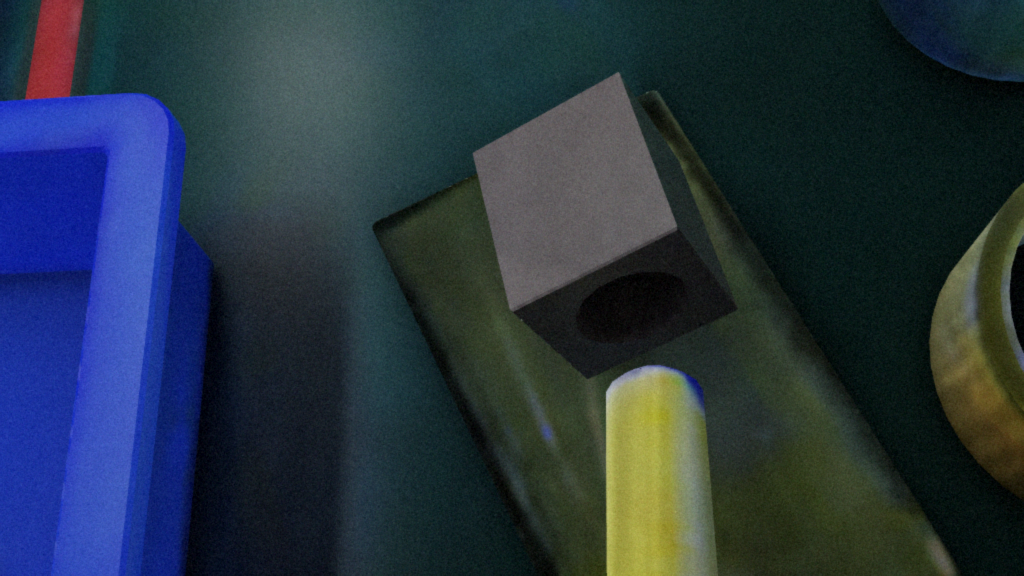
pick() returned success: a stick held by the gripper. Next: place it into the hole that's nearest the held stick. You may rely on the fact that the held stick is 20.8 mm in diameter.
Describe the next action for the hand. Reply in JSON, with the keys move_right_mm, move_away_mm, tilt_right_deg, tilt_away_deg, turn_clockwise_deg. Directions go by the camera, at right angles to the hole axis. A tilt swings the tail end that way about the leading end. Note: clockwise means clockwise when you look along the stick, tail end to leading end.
{"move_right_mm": 0.9, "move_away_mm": -3.7, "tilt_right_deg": 12, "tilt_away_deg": 9, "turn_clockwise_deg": 0}
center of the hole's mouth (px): (633, 309)
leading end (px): (653, 385)
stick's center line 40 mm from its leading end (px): (660, 551)
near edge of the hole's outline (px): (622, 276)
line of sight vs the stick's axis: 53 deg
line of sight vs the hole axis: 56 deg
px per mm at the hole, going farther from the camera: 2.4
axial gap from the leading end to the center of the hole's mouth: 0.0185 m
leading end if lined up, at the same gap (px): (655, 376)
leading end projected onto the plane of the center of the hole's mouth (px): (632, 318)
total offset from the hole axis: 0.0038 m
